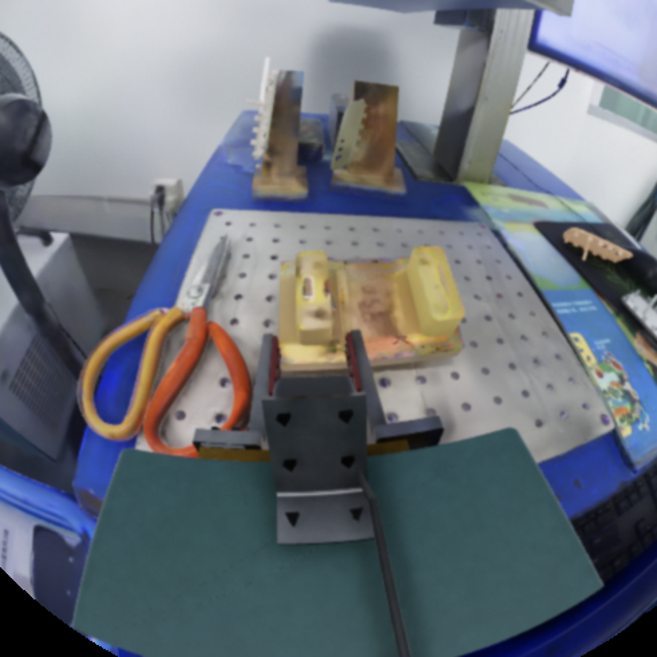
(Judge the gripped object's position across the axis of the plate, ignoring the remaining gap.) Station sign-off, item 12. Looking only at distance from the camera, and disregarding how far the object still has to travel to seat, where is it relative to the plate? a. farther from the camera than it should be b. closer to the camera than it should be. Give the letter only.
b
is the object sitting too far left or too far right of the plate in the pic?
too far left
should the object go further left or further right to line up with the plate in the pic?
further right
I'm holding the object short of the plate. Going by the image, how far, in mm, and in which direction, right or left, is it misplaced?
11.2 mm, left
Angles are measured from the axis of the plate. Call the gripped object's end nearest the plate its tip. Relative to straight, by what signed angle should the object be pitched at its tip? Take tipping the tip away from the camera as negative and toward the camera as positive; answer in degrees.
+12°
